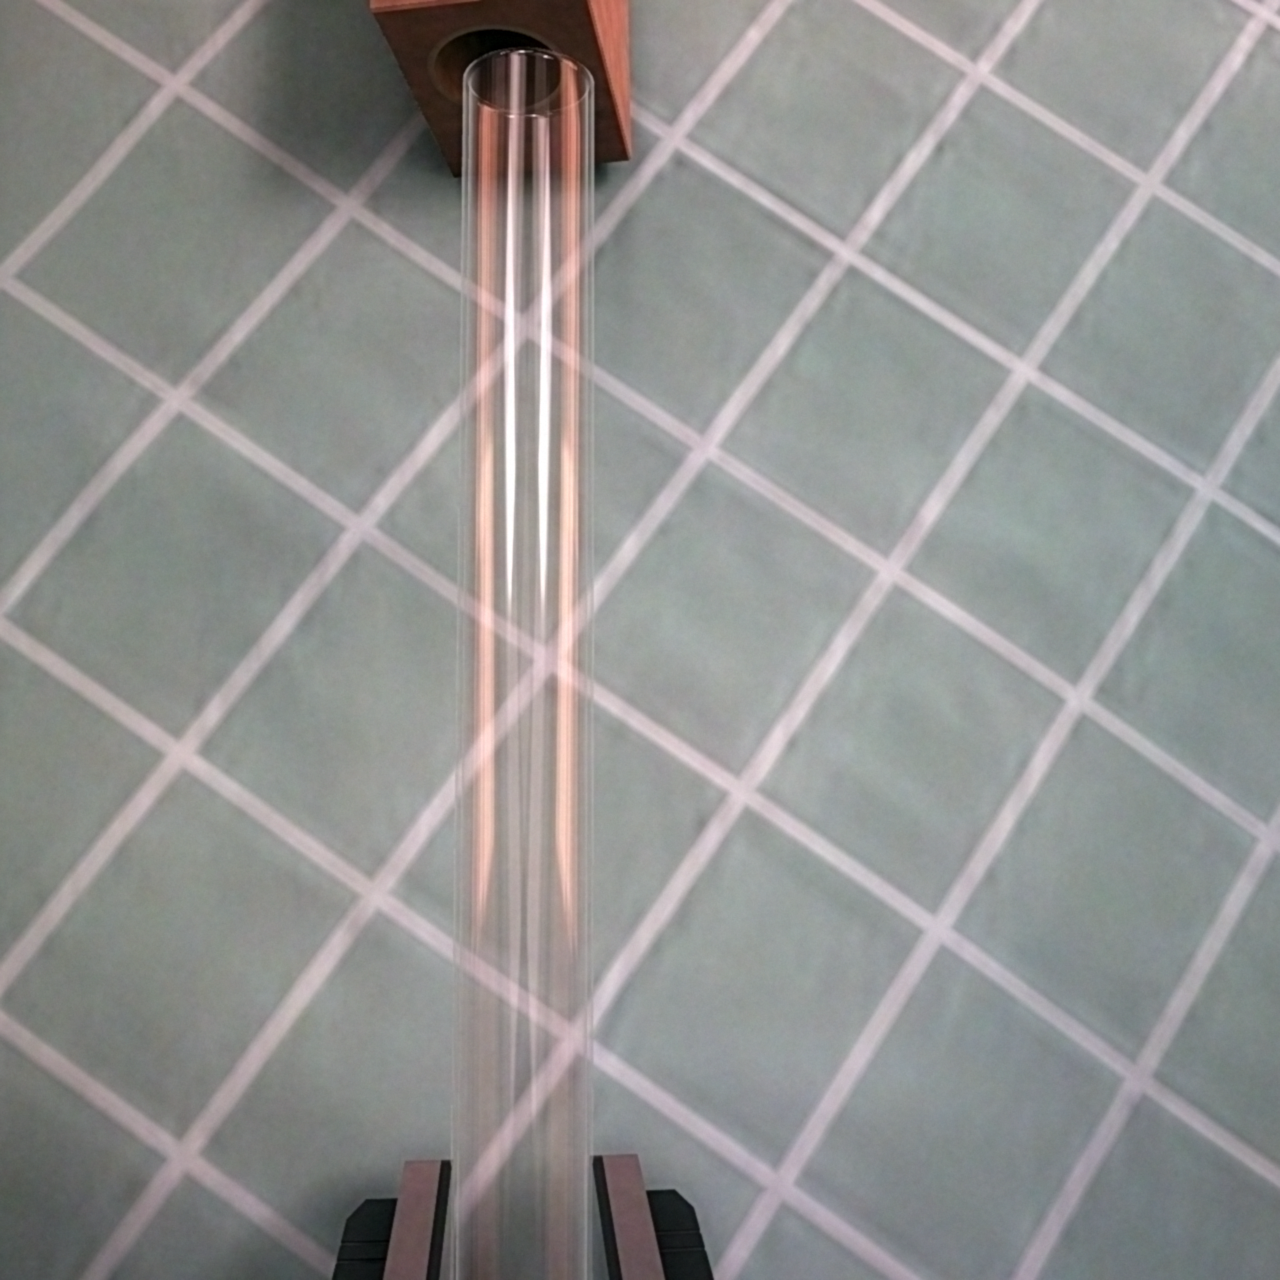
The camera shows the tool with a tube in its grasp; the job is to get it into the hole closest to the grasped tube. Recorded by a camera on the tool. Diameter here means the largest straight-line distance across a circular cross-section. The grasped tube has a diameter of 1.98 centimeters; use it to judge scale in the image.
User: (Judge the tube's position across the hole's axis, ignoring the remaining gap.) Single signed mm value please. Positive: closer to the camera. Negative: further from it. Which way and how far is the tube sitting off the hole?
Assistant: 12.4

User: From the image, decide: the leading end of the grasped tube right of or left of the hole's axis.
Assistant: Right

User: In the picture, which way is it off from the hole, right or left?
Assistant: right

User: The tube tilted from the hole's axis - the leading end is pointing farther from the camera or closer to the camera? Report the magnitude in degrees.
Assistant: 7 degrees closer

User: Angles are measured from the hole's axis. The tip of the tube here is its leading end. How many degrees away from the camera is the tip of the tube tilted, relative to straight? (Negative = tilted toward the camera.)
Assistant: -7°

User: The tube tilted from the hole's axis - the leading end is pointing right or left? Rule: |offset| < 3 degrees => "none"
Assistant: none
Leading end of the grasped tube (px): (528, 81)
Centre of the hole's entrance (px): (498, 71)
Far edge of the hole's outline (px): (499, 109)
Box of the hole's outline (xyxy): [434, 29, 561, 109]
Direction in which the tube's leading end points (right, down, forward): [0.00, -0.99, 0.11]
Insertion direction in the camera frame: [-0.02, -0.97, 0.23]
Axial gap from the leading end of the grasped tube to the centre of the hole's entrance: 10.5 mm
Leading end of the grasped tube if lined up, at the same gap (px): (498, 128)
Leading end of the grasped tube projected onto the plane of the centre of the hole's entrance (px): (528, 21)
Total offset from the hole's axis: 13.3 mm
